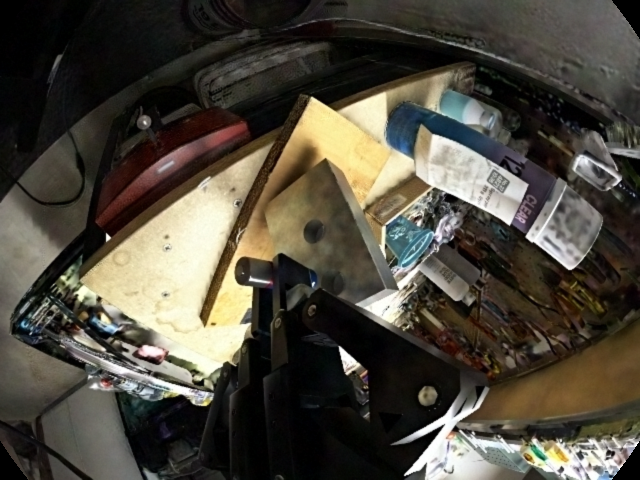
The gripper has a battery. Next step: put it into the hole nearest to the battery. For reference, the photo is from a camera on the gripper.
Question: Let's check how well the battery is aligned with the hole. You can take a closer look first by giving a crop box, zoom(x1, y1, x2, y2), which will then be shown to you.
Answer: zoom(250, 230, 400, 380)
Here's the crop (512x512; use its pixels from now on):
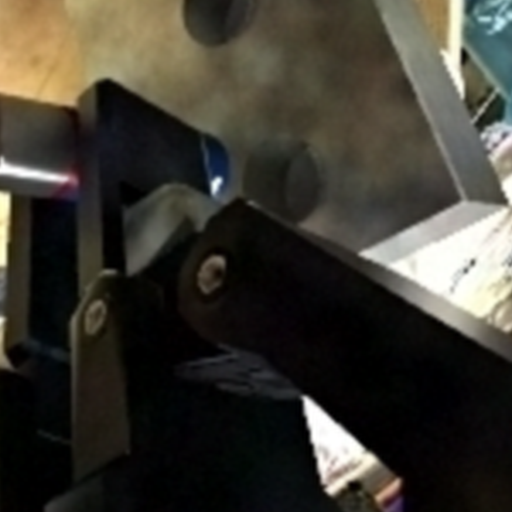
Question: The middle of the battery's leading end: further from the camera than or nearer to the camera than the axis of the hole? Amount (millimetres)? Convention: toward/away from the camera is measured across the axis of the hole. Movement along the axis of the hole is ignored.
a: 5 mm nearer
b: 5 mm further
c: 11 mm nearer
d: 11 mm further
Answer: b
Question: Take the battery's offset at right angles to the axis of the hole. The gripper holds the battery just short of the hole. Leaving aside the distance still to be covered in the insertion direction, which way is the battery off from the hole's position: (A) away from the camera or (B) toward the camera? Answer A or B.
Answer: A
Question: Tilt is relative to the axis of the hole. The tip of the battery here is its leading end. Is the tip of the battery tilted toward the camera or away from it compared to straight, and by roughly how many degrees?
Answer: Toward the camera, 3.9°
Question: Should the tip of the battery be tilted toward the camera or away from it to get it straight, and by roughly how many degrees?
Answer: Away from the camera, 3.9°
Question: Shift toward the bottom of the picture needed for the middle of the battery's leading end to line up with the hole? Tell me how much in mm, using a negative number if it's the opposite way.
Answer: 0
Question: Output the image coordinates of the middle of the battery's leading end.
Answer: [201, 171]
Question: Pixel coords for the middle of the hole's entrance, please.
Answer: [281, 181]
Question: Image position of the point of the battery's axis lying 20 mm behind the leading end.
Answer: [120, 160]
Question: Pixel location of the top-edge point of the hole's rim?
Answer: [287, 134]
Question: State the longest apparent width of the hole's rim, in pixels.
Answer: 94
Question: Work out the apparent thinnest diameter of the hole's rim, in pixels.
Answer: 80
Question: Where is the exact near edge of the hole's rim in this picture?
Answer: [322, 186]
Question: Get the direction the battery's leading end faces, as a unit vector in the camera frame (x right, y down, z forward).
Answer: [0.61, 0.20, 0.76]
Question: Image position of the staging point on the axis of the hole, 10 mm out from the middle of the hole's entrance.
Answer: [252, 178]
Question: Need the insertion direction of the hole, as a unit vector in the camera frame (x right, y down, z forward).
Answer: [0.56, 0.20, 0.80]
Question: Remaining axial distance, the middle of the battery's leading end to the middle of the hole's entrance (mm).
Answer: 19 mm
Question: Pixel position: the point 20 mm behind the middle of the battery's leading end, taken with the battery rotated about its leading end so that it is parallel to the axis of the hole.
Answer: [126, 162]
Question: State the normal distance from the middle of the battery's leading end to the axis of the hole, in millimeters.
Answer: 5
